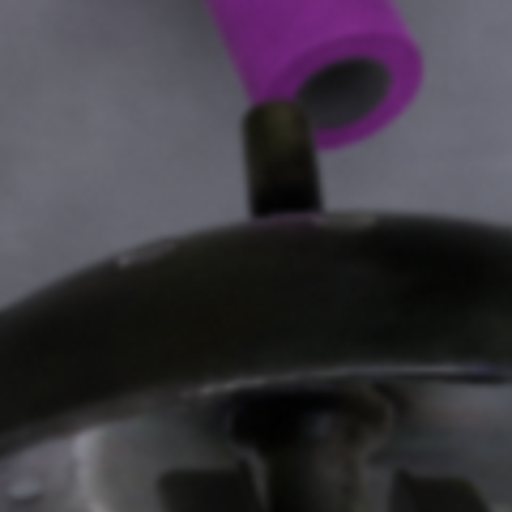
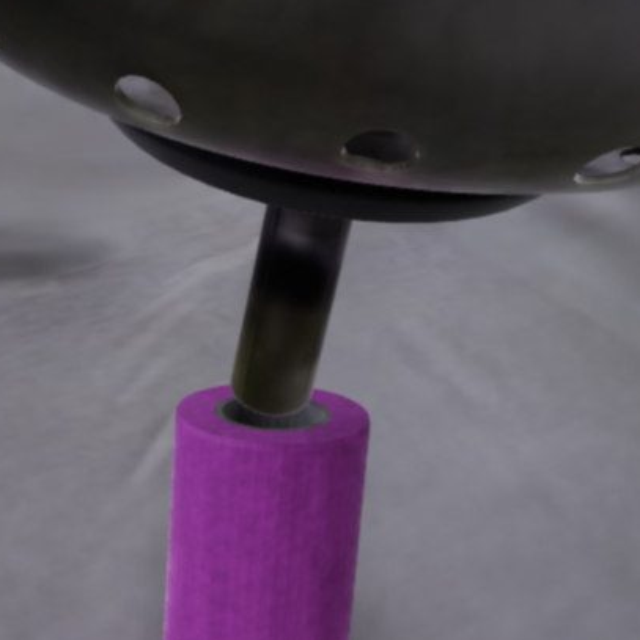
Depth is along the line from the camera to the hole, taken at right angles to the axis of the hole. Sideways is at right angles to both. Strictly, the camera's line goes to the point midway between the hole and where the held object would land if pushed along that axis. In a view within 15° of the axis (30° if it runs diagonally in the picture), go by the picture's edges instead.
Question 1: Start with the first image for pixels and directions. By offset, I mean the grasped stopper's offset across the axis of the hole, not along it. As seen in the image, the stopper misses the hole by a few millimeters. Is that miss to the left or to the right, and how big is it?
To the left, 7 mm
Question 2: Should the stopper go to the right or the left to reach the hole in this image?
The right
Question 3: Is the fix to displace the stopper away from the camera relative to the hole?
Yes
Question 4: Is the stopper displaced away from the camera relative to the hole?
No
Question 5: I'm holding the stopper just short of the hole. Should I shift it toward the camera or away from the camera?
I should shift it away from the camera.
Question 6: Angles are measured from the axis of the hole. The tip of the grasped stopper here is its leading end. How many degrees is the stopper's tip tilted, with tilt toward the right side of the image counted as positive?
14°
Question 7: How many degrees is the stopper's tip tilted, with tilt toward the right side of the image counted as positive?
14°
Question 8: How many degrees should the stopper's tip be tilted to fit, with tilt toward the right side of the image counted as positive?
-14°
